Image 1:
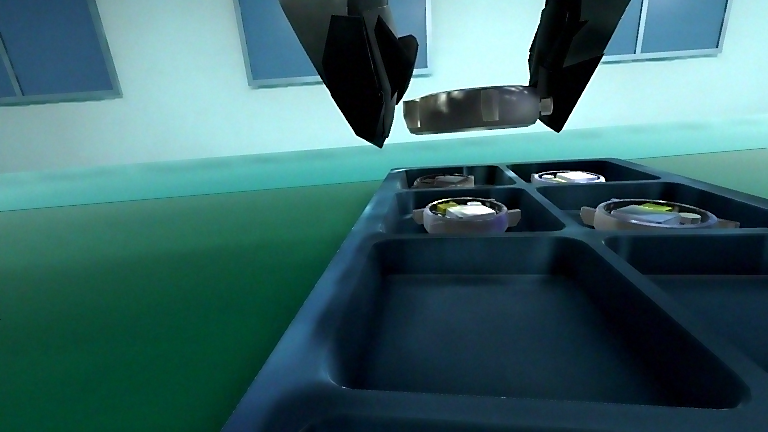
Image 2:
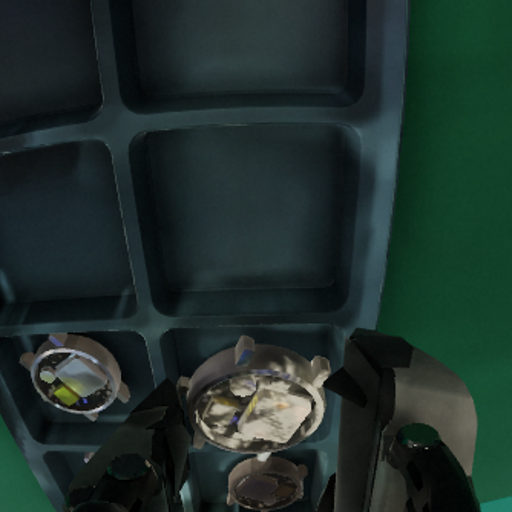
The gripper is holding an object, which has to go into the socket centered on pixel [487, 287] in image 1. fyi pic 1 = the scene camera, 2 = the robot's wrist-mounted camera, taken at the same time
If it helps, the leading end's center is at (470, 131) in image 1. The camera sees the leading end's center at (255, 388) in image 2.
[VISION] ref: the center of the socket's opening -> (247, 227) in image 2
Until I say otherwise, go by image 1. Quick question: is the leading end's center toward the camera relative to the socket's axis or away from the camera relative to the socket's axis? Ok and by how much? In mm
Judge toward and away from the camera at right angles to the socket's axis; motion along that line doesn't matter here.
Away, 32.5 mm

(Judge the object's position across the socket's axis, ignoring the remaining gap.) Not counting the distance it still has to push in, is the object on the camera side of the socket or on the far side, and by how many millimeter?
On the far side, 32.5 mm.

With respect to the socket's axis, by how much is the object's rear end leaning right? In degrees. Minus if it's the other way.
-1

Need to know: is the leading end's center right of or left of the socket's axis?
Left

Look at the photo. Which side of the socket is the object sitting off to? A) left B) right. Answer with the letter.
A

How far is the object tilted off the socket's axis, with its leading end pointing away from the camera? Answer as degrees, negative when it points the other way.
-4

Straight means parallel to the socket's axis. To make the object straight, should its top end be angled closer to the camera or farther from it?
It should be angled closer to the camera.

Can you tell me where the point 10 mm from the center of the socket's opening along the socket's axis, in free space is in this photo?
(488, 247)

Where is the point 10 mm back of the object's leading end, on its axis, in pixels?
(469, 95)

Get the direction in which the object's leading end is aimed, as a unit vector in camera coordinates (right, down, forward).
[0.07, 0.97, 0.23]

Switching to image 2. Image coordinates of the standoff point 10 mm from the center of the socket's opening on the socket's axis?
(248, 242)

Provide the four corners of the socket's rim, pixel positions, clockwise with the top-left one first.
(126, 133), (361, 125), (345, 311), (155, 317)

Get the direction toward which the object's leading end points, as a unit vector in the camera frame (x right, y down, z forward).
[0.00, -0.72, 0.69]

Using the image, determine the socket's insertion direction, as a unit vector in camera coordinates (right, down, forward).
[0.01, -0.67, 0.75]

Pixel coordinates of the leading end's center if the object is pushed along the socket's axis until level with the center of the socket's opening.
(253, 318)

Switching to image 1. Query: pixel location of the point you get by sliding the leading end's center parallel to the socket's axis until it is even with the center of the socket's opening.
(469, 235)

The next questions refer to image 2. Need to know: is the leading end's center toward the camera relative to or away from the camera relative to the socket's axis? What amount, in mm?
Away, 32.9 mm

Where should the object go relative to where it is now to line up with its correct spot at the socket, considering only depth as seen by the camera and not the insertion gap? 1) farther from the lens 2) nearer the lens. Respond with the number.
2
